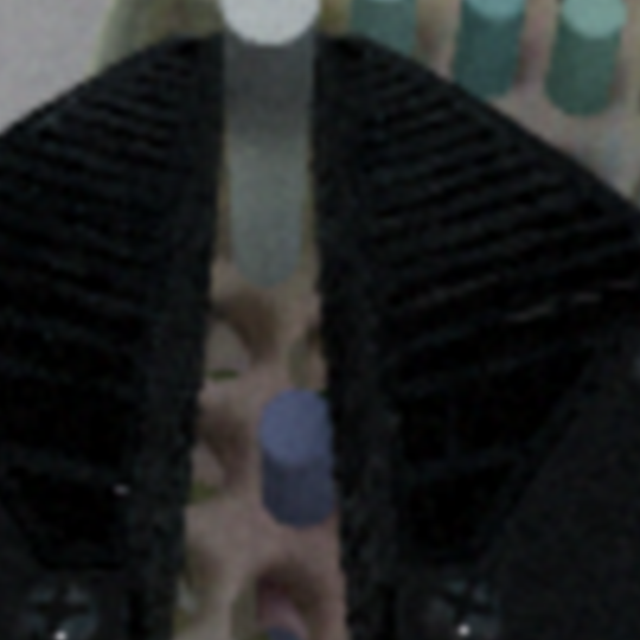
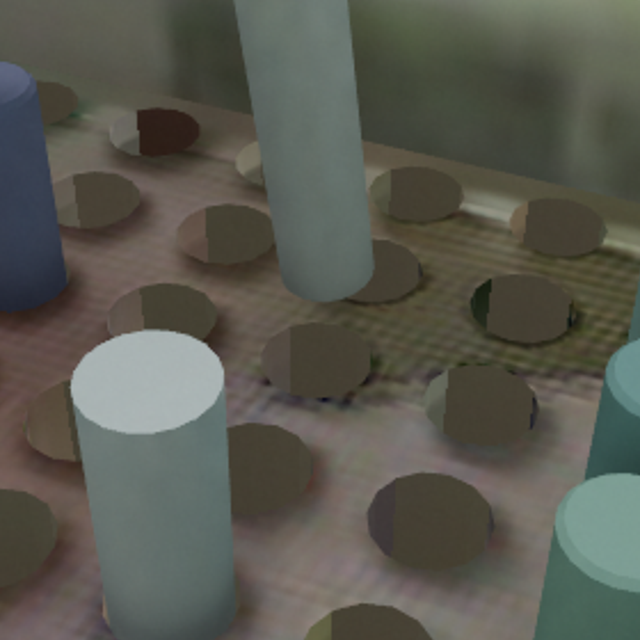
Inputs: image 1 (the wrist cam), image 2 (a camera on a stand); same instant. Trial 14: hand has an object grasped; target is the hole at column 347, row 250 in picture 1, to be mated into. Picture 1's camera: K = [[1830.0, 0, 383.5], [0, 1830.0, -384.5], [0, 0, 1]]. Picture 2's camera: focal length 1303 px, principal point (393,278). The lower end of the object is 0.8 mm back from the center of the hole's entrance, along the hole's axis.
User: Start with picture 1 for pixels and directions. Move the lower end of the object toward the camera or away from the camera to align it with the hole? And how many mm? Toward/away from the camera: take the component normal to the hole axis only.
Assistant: away, 1 mm
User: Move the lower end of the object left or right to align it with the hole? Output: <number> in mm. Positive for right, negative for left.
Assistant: 10
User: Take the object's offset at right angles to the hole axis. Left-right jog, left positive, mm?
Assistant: -10 mm
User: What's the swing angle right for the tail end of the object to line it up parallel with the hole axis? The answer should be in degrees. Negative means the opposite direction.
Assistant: -1.2
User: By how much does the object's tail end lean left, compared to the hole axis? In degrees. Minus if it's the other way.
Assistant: -1.2
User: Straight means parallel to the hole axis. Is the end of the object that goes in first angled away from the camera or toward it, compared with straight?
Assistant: away
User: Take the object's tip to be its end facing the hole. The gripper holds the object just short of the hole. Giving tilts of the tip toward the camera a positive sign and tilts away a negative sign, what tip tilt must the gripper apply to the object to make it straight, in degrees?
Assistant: +6.4°
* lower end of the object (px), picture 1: (266,254)
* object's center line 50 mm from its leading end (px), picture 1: (268,89)
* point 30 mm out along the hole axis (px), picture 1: (352,130)
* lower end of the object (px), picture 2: (328,275)
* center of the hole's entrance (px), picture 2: (316,359)
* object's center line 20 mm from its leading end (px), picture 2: (299,67)
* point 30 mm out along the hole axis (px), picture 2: (317,15)
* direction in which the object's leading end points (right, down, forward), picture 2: [0.07, 0.78, 0.63]
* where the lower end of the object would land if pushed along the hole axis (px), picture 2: (328,283)
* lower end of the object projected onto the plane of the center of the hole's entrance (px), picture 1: (266,257)
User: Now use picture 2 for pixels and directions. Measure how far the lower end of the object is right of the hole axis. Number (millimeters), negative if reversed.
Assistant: 1
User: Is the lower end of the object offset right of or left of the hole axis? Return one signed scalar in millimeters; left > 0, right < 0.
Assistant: -1
